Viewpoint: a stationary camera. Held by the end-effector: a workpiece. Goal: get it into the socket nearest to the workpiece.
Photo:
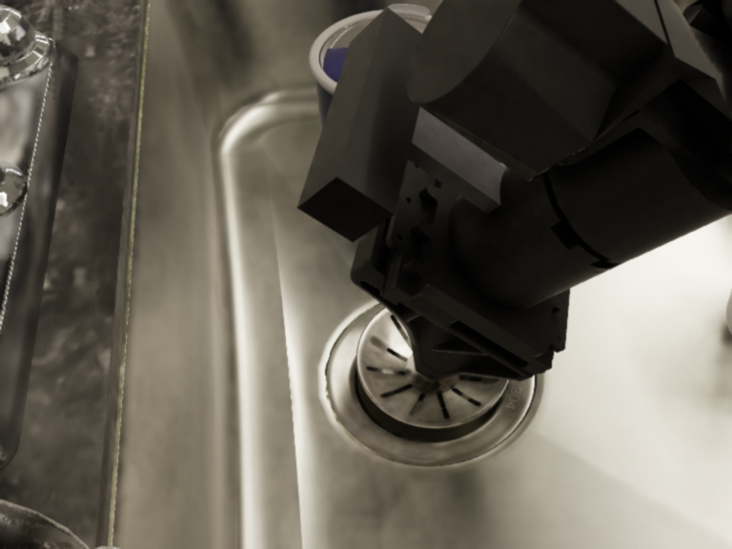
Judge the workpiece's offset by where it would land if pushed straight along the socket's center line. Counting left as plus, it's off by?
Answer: -1.7 mm
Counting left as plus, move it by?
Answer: 1.7 mm
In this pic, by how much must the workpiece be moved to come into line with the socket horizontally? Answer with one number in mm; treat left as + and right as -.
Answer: +1.7 mm
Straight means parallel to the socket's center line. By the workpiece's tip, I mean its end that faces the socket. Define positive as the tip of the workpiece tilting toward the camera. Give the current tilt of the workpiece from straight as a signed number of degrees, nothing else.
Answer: -5.0
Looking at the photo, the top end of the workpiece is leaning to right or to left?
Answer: right
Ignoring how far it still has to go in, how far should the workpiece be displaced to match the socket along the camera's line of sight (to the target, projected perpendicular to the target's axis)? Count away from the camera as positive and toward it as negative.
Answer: +4.4 mm
